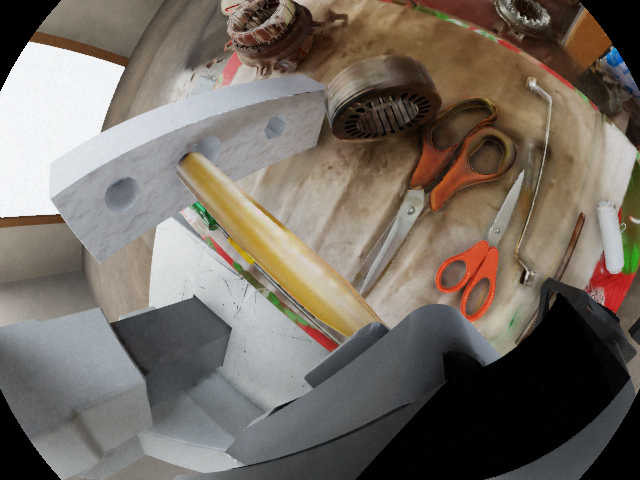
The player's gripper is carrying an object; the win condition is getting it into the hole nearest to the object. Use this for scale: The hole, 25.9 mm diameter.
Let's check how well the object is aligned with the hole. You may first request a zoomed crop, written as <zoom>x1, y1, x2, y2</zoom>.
<zoom>70, 60, 270, 260</zoom>
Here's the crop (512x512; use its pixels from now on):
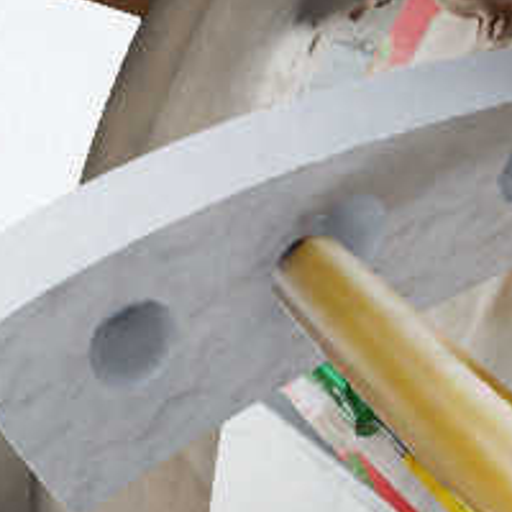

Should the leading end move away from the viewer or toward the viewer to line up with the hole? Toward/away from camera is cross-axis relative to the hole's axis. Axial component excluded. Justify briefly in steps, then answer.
Leading end at [303, 266], hole at [349, 237]
Gap along the axis ≈ 10.5 mm
Pushed straight in, it lands at [287, 247]
Its miss has a component of 36.6 px toward the viewer
Scale that way ≈ 2.7 px/mm
Offset = 36.6 / 2.7 = 13.6 mm
So: Away
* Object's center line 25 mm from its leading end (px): [352, 318]
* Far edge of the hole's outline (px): [370, 261]
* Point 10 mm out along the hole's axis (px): [366, 254]
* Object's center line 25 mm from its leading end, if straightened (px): [349, 318]
